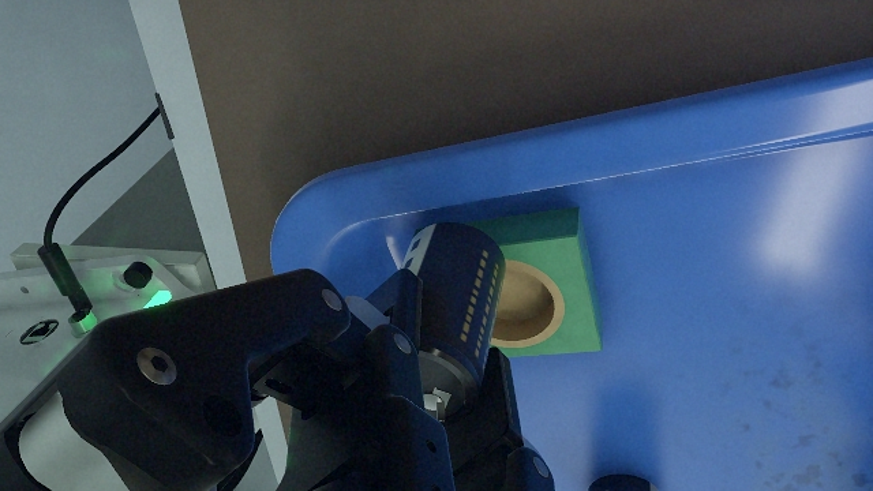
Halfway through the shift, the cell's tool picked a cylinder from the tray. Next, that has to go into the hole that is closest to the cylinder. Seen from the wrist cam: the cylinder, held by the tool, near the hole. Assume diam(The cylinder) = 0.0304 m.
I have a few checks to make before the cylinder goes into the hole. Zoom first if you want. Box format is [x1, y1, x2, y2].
[250, 70, 650, 470]
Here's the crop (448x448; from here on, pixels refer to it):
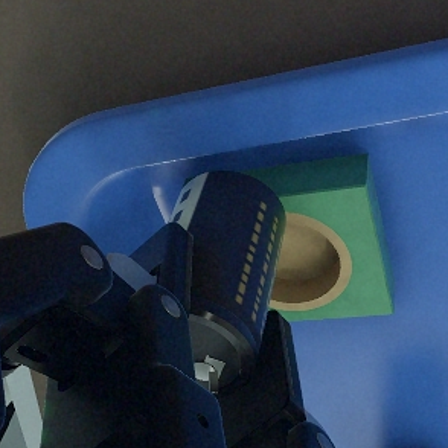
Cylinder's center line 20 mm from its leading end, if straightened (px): (217, 261)
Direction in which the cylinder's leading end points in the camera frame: [0.21, -0.59, 0.78]
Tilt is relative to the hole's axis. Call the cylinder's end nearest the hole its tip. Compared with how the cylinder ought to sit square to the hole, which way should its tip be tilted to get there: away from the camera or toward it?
Away from the camera
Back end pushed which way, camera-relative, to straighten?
Toward the camera.
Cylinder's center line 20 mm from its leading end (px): (216, 262)
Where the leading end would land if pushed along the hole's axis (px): (236, 198)
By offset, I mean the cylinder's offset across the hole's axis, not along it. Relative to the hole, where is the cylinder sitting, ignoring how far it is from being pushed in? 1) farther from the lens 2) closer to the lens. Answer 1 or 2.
2
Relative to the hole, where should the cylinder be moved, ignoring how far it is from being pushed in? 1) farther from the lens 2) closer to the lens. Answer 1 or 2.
1
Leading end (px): (231, 214)
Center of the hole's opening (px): (286, 263)
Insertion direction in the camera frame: [0.20, -0.58, 0.79]
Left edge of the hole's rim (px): (234, 251)
